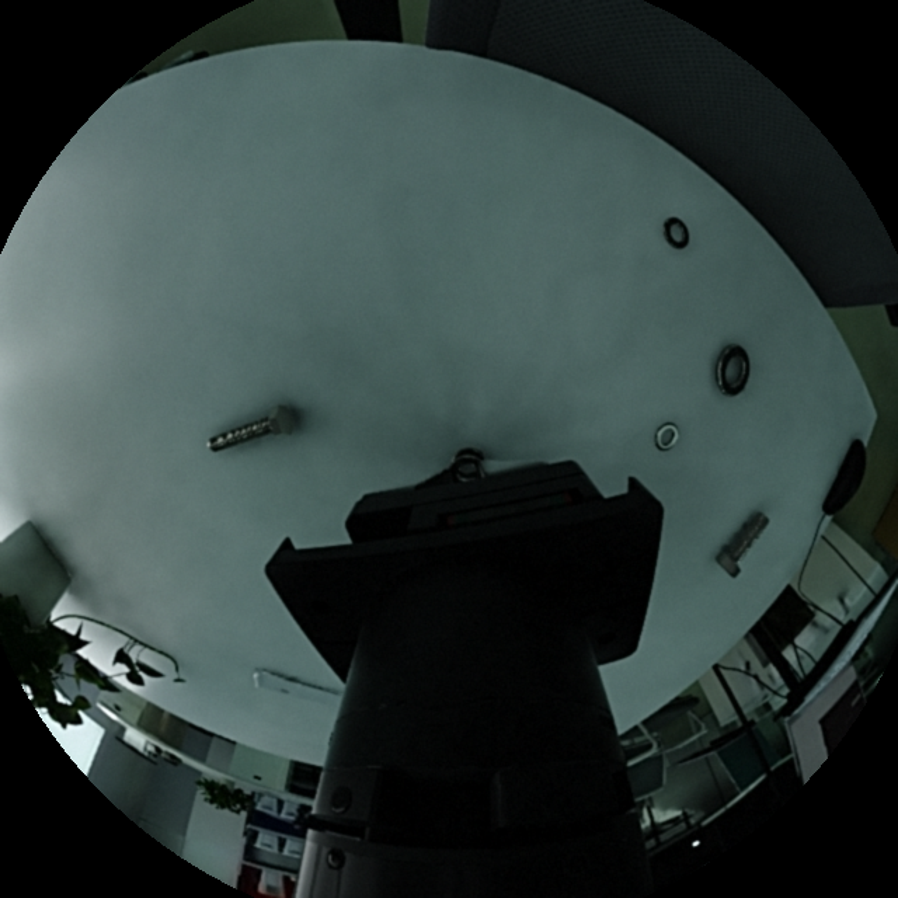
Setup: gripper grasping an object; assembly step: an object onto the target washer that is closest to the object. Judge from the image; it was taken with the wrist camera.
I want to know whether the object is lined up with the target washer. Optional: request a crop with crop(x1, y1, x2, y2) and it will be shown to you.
crop(390, 410, 540, 560)
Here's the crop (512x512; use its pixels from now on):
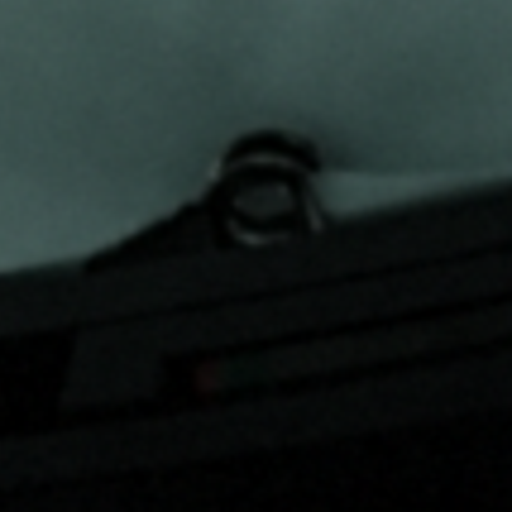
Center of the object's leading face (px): (262, 212)
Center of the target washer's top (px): (269, 187)
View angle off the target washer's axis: 28°
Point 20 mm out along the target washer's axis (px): (282, 248)
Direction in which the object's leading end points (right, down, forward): [0.02, -0.41, 0.91]
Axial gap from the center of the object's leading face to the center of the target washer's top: 14.3 mm
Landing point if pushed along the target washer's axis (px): (255, 171)
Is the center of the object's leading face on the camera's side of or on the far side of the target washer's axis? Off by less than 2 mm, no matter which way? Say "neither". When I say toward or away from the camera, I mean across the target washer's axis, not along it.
Camera's side
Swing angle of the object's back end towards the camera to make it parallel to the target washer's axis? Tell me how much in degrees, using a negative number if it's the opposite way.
-1
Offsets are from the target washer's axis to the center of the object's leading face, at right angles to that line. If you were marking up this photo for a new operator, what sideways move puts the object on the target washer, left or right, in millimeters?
Right, 1.8 mm
